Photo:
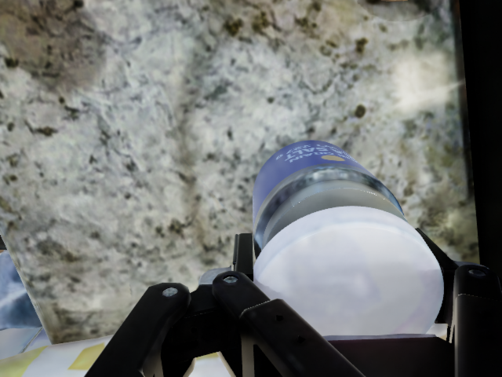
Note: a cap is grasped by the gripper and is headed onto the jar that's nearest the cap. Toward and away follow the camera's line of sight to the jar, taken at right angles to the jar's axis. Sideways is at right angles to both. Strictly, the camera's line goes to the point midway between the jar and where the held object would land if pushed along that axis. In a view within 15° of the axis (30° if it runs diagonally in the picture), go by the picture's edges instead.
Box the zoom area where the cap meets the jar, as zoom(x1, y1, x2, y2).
zoom(170, 97, 450, 377)
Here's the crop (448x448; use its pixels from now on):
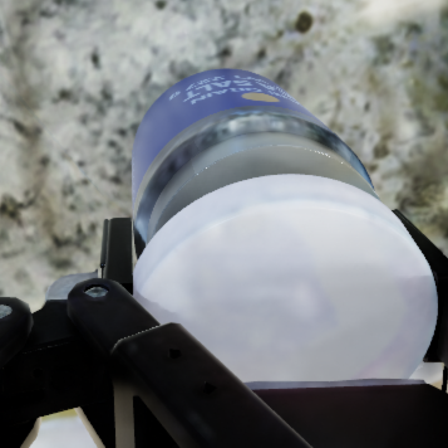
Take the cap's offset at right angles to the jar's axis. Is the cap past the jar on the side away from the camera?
Yes
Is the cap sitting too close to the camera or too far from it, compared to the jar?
Too far
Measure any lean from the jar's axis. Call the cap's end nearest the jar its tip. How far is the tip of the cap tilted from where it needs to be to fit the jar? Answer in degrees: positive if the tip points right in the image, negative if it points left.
+4°
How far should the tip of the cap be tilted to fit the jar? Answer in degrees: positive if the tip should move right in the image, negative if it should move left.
-4°
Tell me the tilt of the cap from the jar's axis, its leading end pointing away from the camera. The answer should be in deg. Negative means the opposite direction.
-8
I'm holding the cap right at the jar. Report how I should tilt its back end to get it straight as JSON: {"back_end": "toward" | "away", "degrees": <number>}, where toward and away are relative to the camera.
{"back_end": "toward", "degrees": 8}
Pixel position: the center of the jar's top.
(269, 261)
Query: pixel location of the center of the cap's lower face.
(271, 301)
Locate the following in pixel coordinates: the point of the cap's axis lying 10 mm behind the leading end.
(281, 332)
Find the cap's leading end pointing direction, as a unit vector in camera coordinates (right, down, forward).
[-0.01, -0.43, 0.91]
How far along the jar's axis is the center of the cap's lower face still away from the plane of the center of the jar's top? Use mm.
8 mm
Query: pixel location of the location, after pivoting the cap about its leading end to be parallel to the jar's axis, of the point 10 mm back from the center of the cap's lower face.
(282, 326)
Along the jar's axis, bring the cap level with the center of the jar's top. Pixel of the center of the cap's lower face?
(263, 283)
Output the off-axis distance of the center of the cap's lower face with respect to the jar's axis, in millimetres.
6 mm
